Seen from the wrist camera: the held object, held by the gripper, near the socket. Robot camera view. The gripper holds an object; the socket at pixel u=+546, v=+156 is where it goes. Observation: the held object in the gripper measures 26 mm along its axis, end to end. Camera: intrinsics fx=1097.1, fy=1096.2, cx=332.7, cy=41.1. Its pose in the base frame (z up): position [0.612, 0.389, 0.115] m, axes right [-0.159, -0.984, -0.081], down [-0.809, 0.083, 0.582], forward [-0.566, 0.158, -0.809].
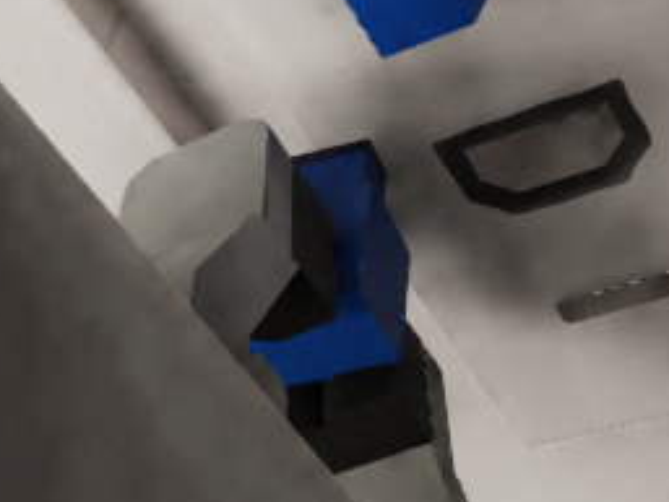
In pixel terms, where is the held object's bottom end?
(319, 176)
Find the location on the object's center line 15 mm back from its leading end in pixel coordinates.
(302, 267)
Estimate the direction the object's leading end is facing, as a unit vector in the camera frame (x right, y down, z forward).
[0.12, -0.59, 0.80]
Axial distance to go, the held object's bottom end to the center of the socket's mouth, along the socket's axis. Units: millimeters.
0.9 mm
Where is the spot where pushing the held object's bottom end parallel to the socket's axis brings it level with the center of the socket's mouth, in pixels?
(320, 171)
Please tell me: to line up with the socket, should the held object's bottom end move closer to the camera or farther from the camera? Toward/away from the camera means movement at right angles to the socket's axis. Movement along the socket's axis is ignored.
Closer
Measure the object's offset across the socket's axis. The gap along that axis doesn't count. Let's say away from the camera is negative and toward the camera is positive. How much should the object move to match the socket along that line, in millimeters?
+3.4 mm
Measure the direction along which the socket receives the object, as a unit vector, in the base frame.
[0.00, 0.00, -1.00]
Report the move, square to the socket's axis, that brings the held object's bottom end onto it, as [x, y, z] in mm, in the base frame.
[0.1, -27.8, 0.0]
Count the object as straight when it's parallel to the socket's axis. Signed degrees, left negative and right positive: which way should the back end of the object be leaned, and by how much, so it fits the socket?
+2°
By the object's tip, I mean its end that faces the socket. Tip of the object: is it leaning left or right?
Right.
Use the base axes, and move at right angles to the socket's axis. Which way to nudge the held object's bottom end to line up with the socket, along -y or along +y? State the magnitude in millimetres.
27.8 mm -y
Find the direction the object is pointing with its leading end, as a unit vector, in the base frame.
[0.00, -0.04, -1.00]
